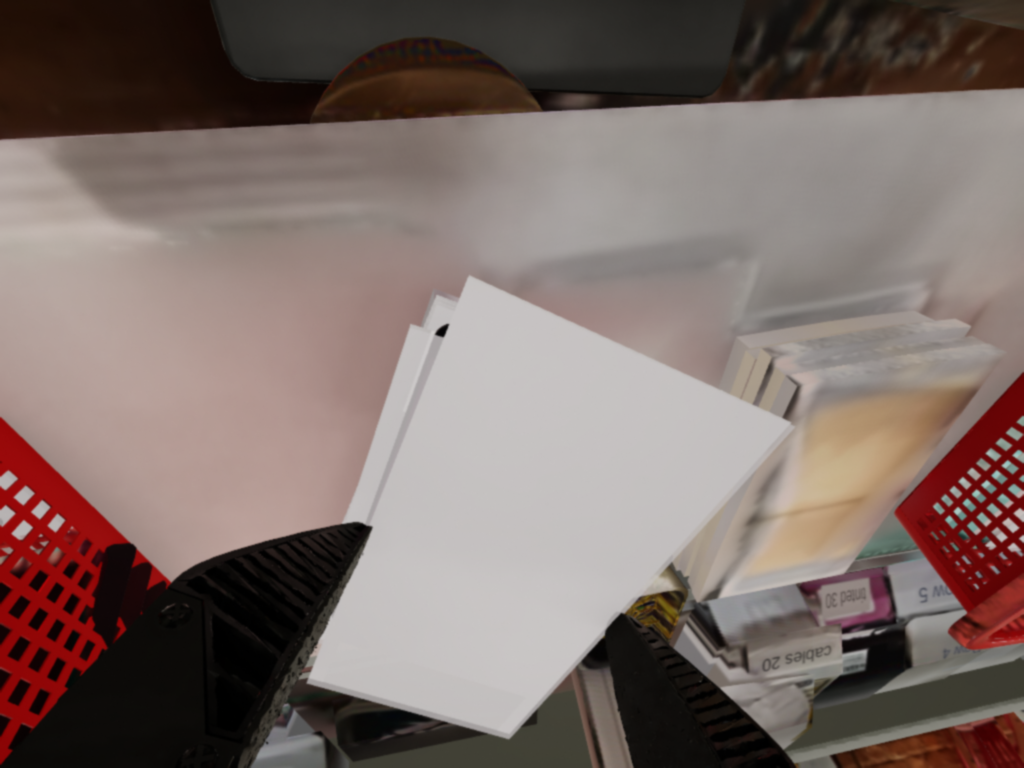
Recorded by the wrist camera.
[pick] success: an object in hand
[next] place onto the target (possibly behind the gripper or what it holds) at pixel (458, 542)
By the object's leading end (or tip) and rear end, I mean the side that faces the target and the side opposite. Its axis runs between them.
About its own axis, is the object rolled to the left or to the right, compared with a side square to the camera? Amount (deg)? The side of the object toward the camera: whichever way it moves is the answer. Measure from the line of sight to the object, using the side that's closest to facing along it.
19.9° right
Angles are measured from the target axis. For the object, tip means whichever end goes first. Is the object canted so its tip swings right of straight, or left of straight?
Right
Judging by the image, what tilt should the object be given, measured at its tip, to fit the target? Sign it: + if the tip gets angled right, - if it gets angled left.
-11.1°
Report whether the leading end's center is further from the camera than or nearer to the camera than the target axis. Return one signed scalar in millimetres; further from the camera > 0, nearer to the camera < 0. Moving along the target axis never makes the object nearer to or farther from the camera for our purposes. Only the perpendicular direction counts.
-19
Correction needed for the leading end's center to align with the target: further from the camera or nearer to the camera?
further
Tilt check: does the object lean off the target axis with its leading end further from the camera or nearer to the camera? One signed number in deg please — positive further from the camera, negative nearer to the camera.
9.4
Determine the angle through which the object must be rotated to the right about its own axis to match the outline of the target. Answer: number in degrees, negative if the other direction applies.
-1.0
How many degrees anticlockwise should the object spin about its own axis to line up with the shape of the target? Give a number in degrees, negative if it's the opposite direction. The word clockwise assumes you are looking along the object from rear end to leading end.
1.0
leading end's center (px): [495, 578]
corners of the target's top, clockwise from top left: [409, 326], [669, 403], [481, 647], [305, 643]
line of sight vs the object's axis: 52.0°
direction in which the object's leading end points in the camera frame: [0.04, -0.45, 0.89]
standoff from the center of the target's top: 27 mm
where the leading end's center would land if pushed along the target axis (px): [486, 509]
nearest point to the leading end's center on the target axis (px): [462, 612]
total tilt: 14.5°
